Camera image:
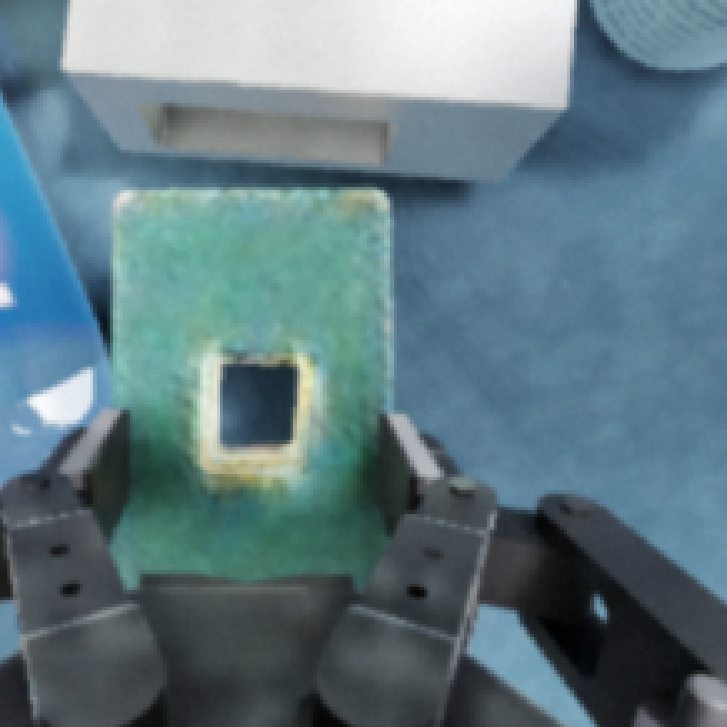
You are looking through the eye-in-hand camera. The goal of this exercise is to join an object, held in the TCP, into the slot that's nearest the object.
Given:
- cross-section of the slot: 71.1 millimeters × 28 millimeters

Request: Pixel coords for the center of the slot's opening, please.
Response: (268, 136)

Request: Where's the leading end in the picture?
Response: (254, 200)

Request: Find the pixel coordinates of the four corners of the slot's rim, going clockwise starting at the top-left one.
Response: (133, 101), (399, 123), (384, 166), (158, 146)

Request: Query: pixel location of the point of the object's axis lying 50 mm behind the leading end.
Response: (255, 385)

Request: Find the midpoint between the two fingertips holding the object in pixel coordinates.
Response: (254, 448)

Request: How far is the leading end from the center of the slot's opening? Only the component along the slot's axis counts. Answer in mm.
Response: 23 mm

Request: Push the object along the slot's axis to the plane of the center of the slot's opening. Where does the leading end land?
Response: (263, 118)

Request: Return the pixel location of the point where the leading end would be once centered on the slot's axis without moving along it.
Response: (260, 212)

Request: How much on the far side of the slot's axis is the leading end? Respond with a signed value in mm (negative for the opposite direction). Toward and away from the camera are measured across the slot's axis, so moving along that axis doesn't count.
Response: -10

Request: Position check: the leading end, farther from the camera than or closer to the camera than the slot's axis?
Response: Closer

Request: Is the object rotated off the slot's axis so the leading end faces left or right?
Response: Left

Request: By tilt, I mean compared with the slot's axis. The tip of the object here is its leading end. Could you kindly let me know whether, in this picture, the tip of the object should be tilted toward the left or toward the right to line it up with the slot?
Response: The tip should be tilted toward the right.

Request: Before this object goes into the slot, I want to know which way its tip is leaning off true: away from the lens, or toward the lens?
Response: Toward the lens

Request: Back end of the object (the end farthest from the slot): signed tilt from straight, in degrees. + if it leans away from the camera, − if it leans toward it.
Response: 4°
